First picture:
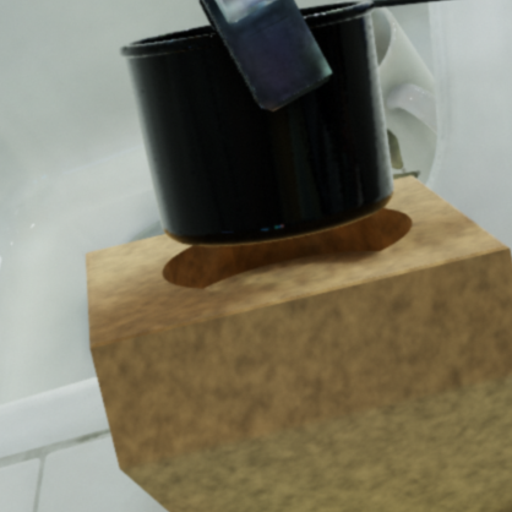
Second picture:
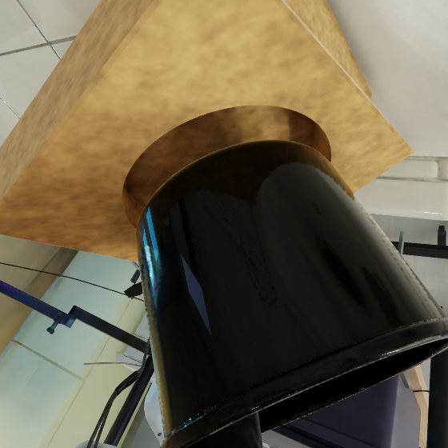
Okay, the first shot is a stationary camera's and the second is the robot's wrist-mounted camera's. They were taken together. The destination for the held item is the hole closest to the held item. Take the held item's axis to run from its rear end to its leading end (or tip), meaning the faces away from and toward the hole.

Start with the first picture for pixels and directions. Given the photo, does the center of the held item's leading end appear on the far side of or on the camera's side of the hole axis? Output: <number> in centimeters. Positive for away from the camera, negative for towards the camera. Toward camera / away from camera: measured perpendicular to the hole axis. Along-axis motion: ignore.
-0.1
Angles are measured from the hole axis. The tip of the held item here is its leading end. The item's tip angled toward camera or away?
toward
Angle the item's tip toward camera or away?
away
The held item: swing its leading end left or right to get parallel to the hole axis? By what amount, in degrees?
2° right
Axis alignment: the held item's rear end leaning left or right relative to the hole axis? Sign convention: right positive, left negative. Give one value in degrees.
+2
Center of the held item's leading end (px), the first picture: (279, 221)
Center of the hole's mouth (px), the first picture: (285, 245)
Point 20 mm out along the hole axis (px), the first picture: (271, 182)
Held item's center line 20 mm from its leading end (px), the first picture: (268, 156)
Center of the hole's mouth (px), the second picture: (231, 190)
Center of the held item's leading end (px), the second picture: (235, 208)
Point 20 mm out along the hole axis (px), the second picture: (246, 237)
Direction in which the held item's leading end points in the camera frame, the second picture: [-0.31, -0.72, 0.62]
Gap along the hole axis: 0.8 cm
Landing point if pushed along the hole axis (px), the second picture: (229, 191)
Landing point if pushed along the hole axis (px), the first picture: (285, 246)
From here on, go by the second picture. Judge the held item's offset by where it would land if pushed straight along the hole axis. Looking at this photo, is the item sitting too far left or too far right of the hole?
It's sitting too far left.
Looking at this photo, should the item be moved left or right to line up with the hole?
It should be moved right.
